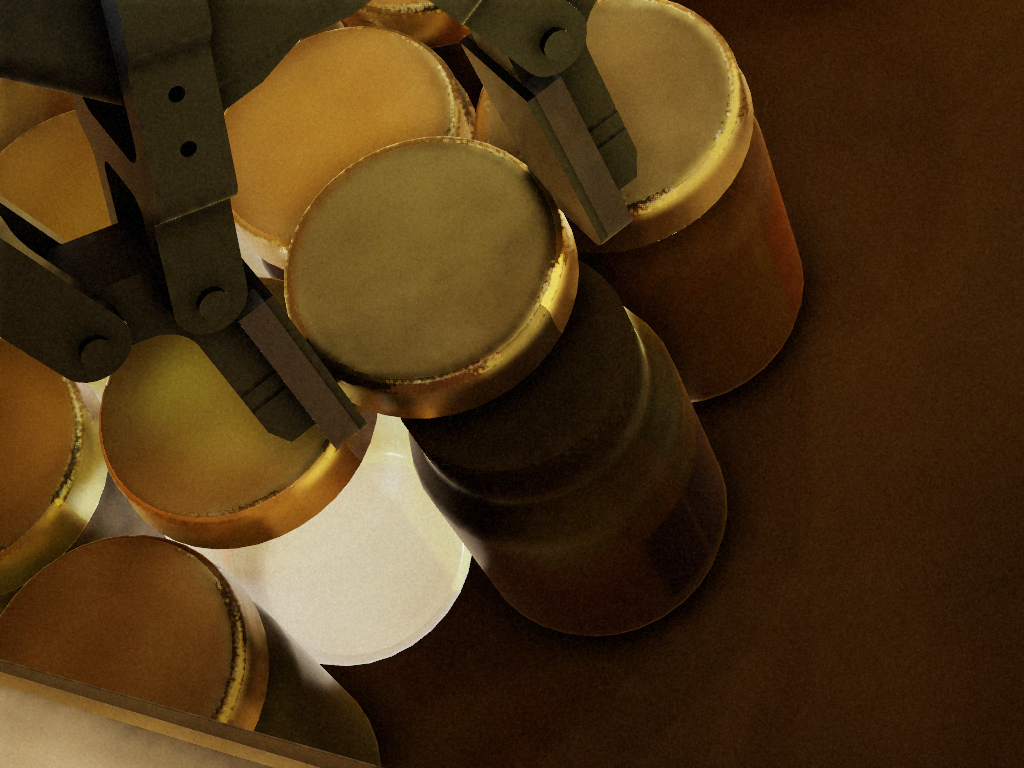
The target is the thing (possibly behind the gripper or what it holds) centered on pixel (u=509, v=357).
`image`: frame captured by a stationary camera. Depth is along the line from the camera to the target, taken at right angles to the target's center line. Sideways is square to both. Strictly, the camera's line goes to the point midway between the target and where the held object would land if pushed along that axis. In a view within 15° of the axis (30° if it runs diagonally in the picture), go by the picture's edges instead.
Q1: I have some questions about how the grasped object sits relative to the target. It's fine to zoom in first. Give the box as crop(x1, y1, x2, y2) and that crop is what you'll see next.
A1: crop(110, 30, 700, 620)
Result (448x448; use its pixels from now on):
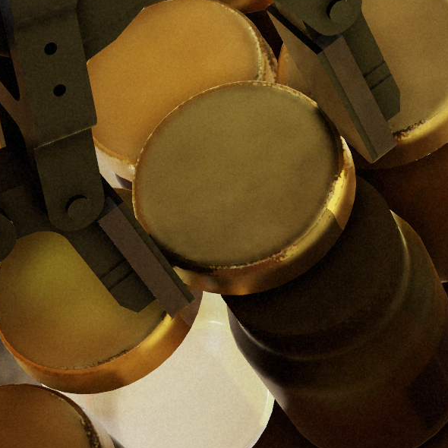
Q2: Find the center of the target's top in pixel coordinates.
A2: (303, 248)
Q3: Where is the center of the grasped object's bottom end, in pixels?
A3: (247, 194)
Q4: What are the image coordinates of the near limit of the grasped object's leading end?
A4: (297, 279)
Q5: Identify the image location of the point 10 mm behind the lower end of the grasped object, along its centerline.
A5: (236, 174)
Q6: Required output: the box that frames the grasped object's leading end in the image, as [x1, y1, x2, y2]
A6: [141, 98, 355, 296]
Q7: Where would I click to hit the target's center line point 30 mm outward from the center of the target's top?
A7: (265, 182)
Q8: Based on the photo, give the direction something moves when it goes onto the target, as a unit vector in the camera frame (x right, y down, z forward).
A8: [0.27, 0.45, 0.85]
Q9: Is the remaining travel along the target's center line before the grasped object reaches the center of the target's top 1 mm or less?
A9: No
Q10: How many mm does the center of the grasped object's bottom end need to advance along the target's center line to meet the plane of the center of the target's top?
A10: 5.5 mm
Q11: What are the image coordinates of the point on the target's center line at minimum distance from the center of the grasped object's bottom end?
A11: (296, 236)
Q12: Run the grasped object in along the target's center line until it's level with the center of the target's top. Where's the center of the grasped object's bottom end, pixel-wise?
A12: (254, 206)
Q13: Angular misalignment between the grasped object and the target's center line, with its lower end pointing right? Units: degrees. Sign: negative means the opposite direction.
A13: -1.2
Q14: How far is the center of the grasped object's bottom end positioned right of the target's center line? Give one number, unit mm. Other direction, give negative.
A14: -4.7
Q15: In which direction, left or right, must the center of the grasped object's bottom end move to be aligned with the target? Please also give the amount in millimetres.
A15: Right, 4.7 mm
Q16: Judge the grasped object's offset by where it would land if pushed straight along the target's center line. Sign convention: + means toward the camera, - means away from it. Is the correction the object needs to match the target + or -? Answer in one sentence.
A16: The correction is +.
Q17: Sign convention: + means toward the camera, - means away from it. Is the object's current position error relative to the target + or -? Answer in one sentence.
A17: The error is -.
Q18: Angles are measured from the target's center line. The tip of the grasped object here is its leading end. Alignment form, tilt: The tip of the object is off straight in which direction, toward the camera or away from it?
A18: The tip is off straight by 3.4° away from the camera.
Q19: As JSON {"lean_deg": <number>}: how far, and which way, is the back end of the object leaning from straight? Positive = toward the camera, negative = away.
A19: {"lean_deg": 3.4}
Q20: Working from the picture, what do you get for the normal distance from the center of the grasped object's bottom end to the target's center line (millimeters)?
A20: 17.4 mm
